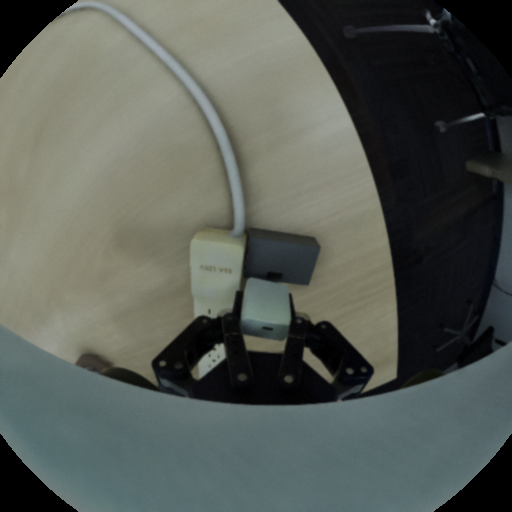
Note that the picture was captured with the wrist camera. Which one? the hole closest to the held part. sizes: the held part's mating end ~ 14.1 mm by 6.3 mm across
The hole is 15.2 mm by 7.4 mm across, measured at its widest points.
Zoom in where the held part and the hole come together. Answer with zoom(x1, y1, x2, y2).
zoom(210, 250, 310, 350)
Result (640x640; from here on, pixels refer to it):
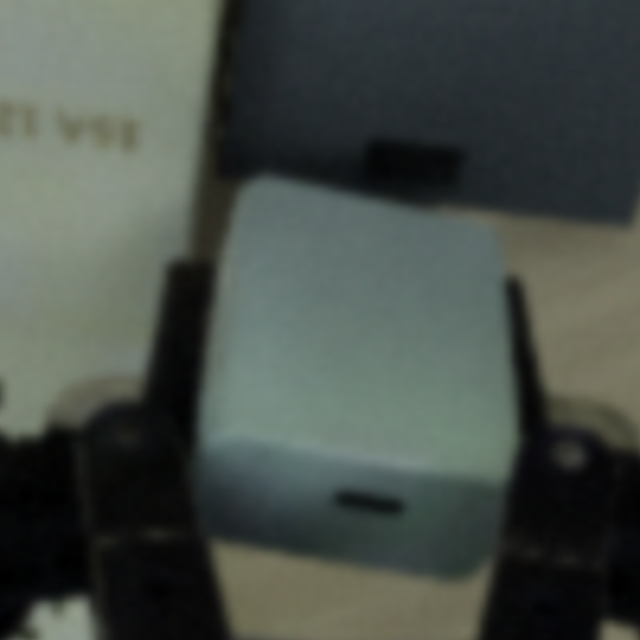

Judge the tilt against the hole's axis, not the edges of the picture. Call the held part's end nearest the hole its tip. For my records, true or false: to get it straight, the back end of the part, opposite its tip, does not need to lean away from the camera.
True

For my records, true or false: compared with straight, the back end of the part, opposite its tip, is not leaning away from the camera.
False

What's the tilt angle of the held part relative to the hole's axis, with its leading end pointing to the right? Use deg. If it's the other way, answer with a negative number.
+2

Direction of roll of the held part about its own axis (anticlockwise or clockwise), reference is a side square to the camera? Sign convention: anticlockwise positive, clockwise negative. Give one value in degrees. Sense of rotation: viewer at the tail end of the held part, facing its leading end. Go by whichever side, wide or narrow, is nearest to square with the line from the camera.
-16

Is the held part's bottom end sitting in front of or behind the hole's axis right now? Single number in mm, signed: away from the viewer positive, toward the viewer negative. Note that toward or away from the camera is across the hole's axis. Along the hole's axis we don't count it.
+1.1

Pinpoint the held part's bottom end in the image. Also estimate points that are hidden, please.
(360, 185)

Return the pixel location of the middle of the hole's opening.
(413, 163)

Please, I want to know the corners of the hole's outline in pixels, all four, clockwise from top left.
(369, 137), (466, 149), (456, 189), (360, 177)

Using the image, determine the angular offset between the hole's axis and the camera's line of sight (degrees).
33°

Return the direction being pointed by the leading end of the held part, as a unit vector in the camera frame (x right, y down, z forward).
[0.04, -0.54, 0.84]

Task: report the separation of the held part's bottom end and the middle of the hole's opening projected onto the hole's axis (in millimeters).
3.0 mm

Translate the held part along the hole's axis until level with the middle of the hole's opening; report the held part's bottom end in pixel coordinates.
(359, 175)

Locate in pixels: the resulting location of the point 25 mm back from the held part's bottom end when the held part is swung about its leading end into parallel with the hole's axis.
(366, 286)

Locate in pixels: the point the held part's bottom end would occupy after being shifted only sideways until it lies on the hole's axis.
(414, 174)
